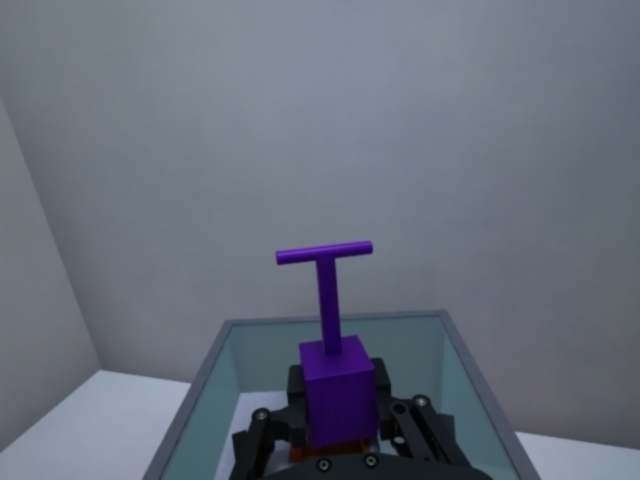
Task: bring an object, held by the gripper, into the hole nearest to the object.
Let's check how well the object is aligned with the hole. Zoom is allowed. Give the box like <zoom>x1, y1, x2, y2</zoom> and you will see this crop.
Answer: <zoom>180, 110, 550, 480</zoom>
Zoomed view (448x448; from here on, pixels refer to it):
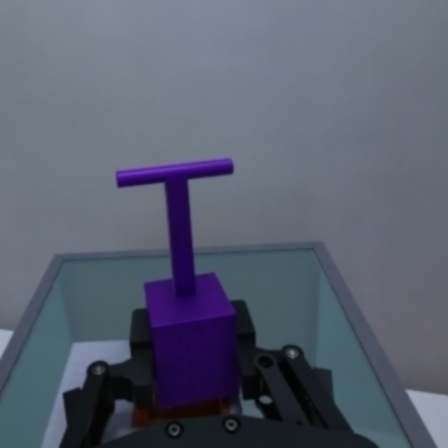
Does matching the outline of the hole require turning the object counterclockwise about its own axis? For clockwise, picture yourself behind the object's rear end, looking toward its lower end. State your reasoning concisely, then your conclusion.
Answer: Across its lower end, its midline runs from (154, 379) to (228, 366)
Matched to the hole, that would run from (154, 374) to (230, 371)
So it's rolled about 10° counterclockwise
Answer: No
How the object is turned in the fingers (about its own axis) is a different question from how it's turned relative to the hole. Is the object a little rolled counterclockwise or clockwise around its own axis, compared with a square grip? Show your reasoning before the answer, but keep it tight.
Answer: Across its lower end, its midline runs from (154, 379) to (228, 366)
Square in the fingers, that would run from (154, 376) to (229, 369)
So it's rolled about 7° counterclockwise
Answer: Counterclockwise
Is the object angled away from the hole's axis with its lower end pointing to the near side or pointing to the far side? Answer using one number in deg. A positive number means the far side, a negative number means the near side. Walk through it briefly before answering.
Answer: If it were straight, the object would be seen about 43° from end-on
It's seen about 50° from end-on
Its rear end leans 50 - 43 = 7° to the far side, so its lower end points to the near side
Answer: -7
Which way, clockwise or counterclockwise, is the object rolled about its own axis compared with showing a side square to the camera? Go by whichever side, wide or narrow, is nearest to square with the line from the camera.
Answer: Counterclockwise
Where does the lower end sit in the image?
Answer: (192, 372)
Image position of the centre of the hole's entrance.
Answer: (180, 382)
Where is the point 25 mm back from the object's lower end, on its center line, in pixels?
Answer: (187, 317)
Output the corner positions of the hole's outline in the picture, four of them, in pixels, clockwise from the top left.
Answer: (145, 354), (216, 351), (222, 416), (139, 420)
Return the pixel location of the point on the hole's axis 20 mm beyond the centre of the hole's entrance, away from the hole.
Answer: (177, 344)
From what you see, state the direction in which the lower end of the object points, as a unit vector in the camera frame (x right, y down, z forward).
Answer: [0.08, 0.97, 0.23]
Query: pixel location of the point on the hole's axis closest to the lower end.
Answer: (180, 374)
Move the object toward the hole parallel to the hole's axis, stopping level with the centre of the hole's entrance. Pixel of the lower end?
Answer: (193, 381)
